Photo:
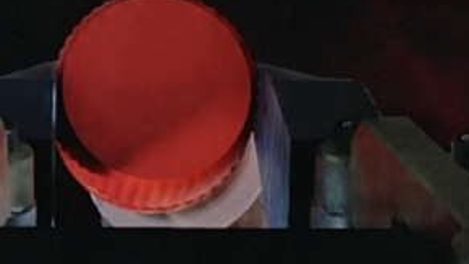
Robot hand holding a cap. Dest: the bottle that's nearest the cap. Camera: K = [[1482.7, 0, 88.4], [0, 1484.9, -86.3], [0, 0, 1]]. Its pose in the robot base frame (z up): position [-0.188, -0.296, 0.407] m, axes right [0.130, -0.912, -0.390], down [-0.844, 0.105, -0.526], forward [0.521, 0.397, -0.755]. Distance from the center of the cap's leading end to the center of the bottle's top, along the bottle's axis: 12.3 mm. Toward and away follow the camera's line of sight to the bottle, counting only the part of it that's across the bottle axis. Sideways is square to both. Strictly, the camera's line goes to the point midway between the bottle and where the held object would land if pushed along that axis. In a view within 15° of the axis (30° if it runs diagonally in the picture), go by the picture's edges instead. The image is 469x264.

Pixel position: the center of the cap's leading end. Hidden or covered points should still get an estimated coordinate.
[150, 114]

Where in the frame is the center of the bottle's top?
[176, 146]

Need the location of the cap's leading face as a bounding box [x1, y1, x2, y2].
[51, 20, 248, 213]

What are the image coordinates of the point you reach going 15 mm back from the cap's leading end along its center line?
[155, 90]

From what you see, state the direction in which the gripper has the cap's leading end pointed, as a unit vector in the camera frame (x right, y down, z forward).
[-0.02, 0.36, 0.93]

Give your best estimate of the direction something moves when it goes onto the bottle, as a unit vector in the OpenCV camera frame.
[0.39, 0.53, 0.76]

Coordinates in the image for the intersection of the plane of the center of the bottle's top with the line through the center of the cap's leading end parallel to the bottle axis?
[177, 147]

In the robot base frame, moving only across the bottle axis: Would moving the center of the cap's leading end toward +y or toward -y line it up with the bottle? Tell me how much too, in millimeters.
+y, 0.2 mm

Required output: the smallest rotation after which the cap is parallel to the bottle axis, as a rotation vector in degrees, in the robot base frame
[-25, 11, 0]

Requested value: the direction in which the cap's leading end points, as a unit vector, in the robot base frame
[0.18, 0.42, -0.89]

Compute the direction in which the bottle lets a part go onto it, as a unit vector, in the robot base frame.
[0.00, 0.00, -1.00]

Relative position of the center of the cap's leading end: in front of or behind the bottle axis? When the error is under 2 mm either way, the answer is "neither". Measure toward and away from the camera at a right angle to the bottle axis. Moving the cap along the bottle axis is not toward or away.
neither

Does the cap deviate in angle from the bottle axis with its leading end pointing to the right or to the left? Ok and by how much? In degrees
left, 11°

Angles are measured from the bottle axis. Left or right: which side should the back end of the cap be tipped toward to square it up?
Left

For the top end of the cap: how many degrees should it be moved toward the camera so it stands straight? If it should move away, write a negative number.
-25°

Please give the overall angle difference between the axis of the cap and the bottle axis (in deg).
27°
